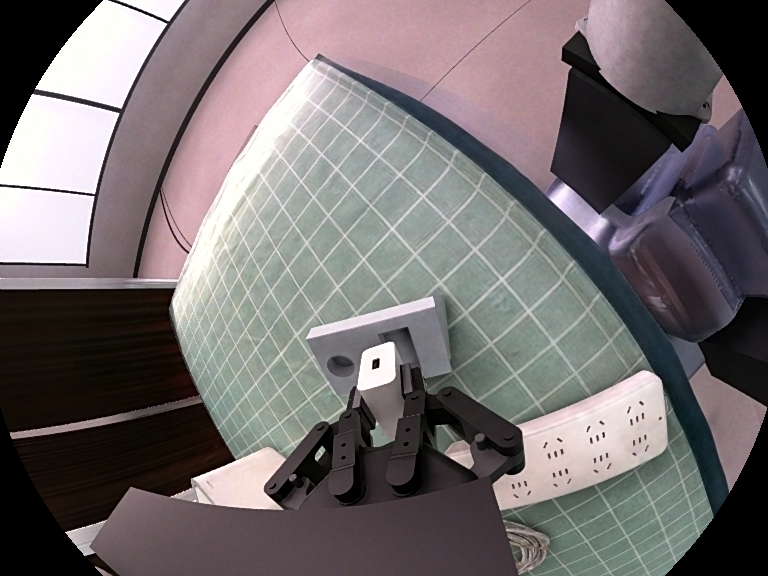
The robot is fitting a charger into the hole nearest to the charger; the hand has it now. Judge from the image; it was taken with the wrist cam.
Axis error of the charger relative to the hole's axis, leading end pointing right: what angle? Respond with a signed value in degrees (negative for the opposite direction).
-2

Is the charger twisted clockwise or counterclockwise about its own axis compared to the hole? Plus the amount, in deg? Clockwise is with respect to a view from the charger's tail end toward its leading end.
4° counterclockwise

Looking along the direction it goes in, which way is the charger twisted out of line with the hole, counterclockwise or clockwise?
It's twisted 4° counterclockwise out of line.

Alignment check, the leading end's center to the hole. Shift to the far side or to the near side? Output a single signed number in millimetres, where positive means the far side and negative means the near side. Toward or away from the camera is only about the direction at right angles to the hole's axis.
0.9

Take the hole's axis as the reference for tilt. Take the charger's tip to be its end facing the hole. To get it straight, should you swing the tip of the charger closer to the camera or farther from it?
closer

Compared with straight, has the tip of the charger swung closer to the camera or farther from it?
farther

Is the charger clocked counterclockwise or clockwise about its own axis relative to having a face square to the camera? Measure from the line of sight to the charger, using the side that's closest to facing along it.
counterclockwise
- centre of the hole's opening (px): (401, 353)
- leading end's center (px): (389, 370)
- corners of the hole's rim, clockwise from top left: (377, 334), (407, 326), (422, 370), (394, 377)
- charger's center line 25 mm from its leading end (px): (390, 389)
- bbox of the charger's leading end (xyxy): [364, 341, 412, 395]
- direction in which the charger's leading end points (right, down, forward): [0.01, -0.31, 0.95]
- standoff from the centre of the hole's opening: 24.1 mm
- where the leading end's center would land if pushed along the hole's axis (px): (390, 352)
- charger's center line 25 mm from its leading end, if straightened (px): (388, 392)
